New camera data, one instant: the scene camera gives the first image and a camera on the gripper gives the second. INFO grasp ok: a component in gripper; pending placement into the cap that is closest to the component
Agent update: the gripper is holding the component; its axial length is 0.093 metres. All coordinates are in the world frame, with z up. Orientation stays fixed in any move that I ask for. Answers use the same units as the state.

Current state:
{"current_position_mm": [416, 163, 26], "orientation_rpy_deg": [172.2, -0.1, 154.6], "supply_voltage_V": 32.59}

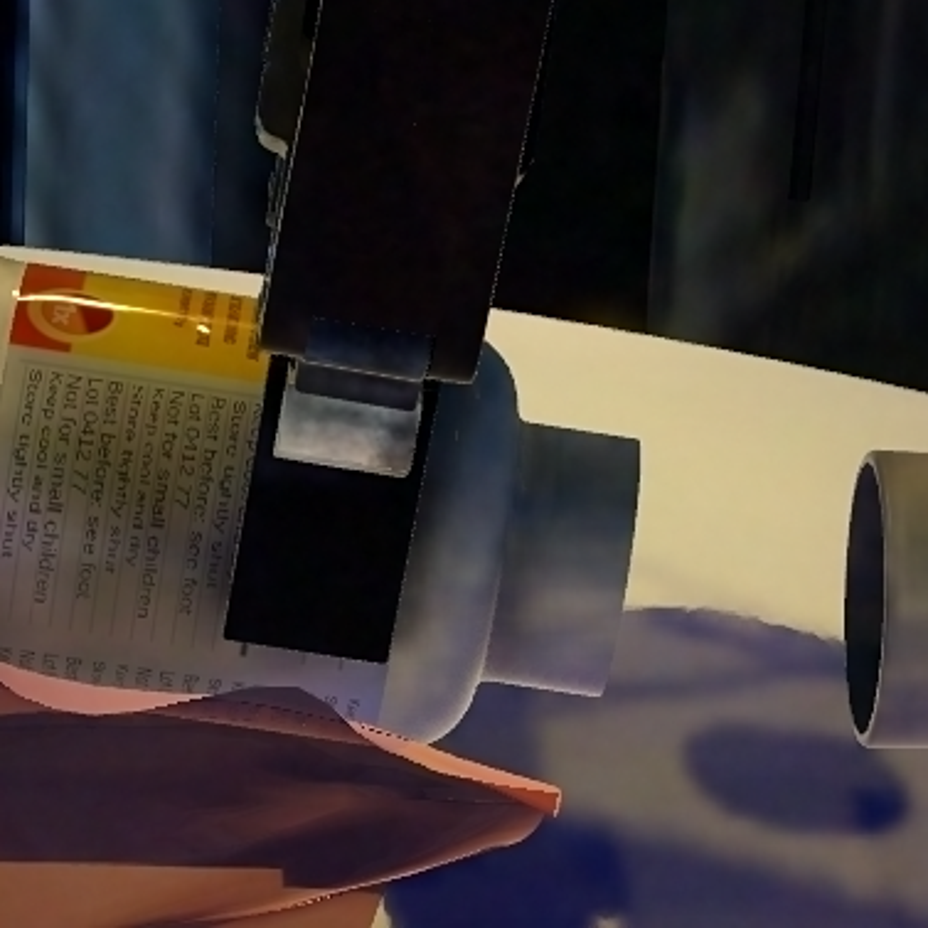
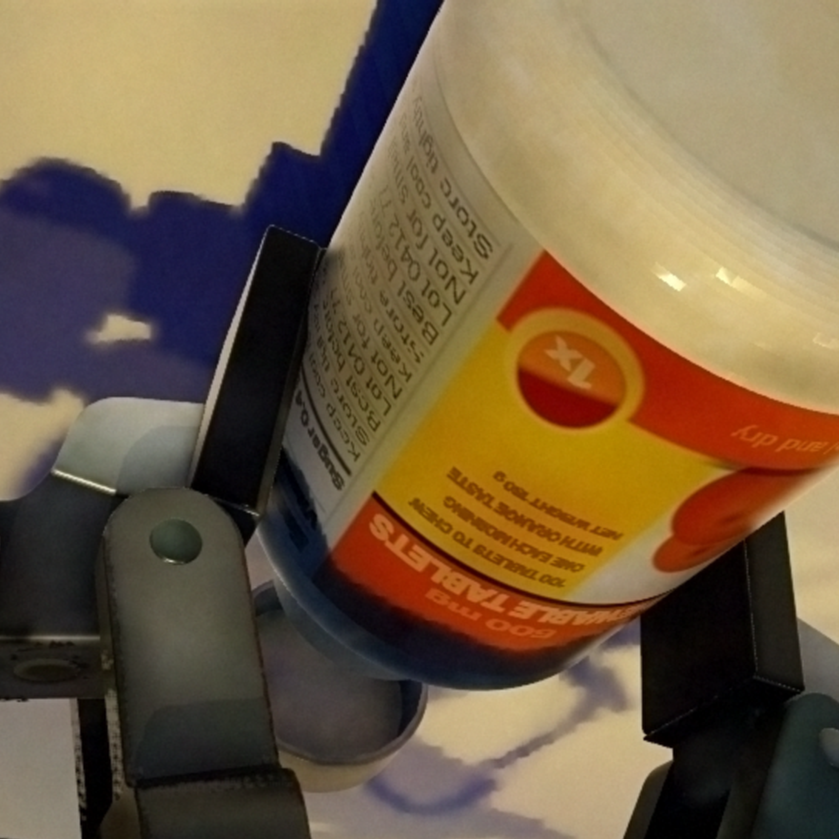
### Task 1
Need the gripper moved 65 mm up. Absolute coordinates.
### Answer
[416, 163, 91]
